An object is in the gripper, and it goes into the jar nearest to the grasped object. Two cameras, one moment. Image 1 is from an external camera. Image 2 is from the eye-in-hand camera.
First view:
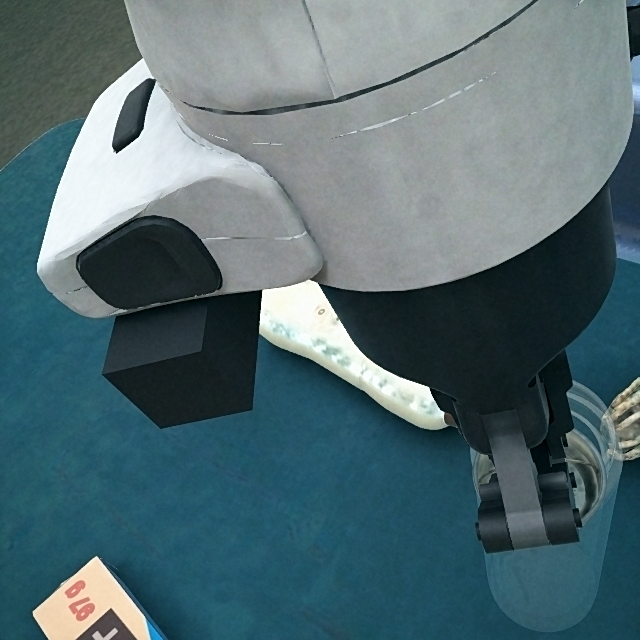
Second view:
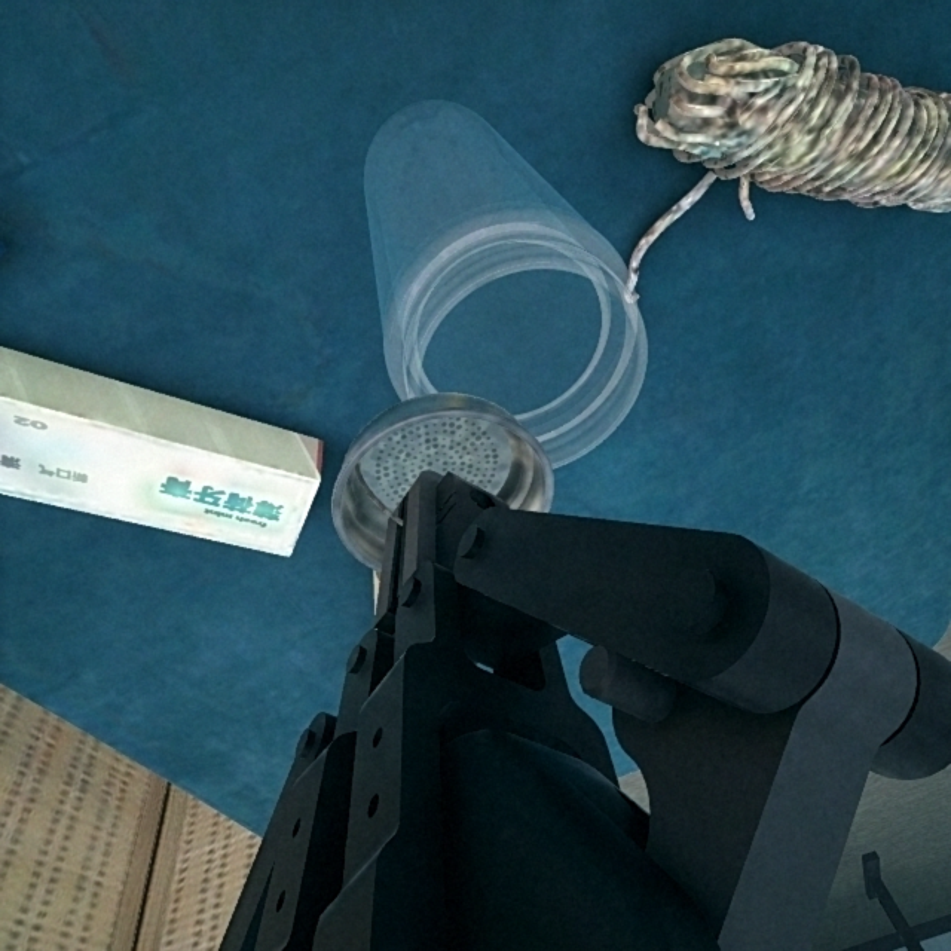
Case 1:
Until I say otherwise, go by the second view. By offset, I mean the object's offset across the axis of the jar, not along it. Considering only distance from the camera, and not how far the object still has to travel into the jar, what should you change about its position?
Move it closer to the camera

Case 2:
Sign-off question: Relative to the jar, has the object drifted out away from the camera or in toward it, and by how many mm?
Out away from the camera, 13.3 mm

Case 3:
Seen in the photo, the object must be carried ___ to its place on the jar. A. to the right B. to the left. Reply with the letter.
A

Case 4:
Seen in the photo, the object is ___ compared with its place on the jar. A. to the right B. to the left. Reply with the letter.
B
